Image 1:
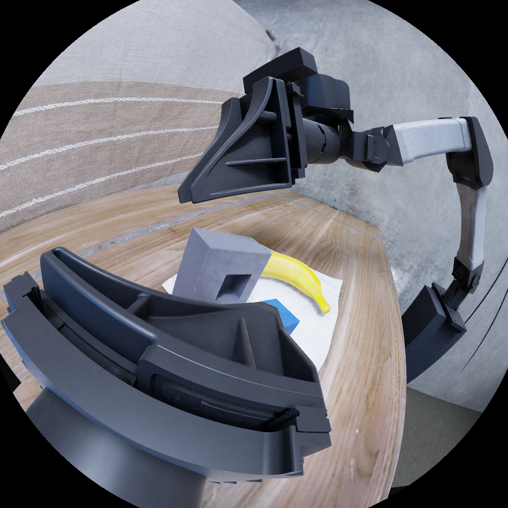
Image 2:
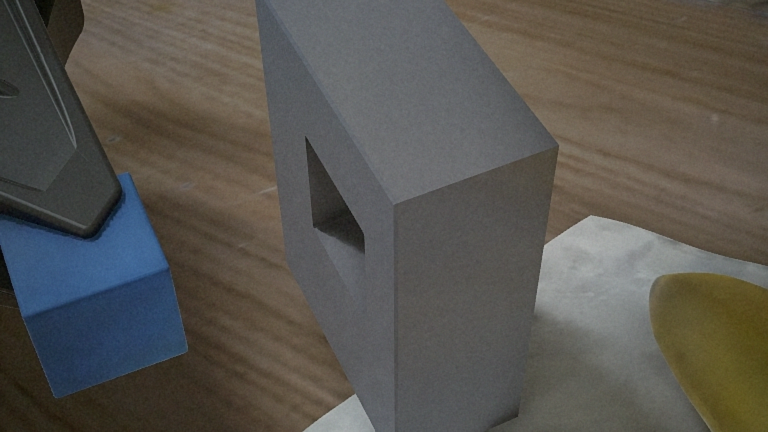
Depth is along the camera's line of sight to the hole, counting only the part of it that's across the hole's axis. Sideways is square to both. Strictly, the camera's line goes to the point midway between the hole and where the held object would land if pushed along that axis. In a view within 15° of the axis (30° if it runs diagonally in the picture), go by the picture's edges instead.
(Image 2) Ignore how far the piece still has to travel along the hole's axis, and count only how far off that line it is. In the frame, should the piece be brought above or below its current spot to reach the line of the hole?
Below
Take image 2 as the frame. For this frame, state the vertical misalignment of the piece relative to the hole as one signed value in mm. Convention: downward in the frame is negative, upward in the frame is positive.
+6 mm
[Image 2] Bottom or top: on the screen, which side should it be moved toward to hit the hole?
bottom
